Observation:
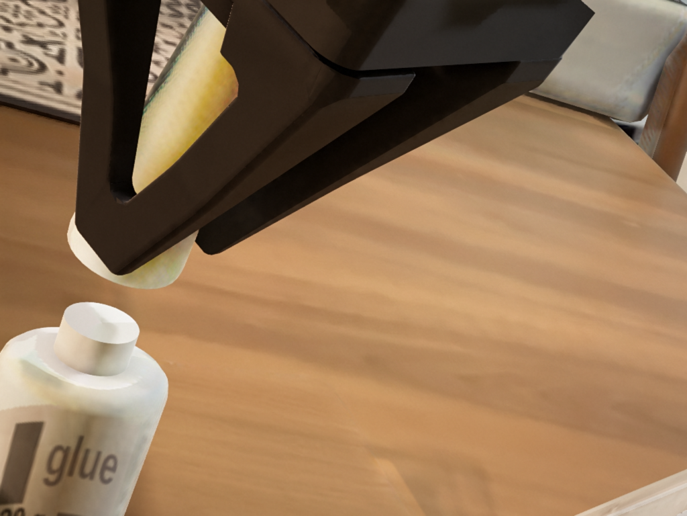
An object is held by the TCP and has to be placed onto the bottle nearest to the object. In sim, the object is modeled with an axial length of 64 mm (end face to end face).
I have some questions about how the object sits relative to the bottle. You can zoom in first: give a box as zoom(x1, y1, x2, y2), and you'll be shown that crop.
zoom(0, 0, 420, 420)
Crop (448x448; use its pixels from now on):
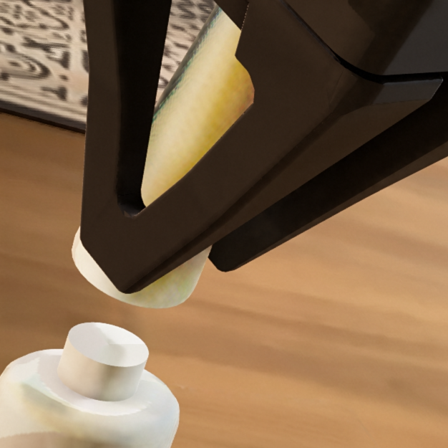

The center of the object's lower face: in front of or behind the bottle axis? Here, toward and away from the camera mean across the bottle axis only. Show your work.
Lower end at (132, 268), bottle at (109, 344)
Gap along the axis ≈ 16.4 mm
Pushed straight on, it lands at (108, 342)
Its miss has a component of 1.9 px away from the viewer
Scale that way ≈ 2.5 px/mm
Offset = 1.9 / 2.5 = 0.8 mm
=> behind

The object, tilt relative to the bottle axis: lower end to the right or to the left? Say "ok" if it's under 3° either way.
left

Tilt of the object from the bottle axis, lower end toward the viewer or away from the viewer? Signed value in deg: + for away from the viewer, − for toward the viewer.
+9

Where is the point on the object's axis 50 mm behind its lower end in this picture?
(235, 44)

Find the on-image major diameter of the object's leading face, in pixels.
129 px

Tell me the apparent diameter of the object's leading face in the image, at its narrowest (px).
72 px

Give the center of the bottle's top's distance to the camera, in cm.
27.1 cm

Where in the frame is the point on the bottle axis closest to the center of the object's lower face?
(133, 270)

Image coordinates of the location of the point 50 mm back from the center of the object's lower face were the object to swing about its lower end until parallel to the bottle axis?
(214, 19)
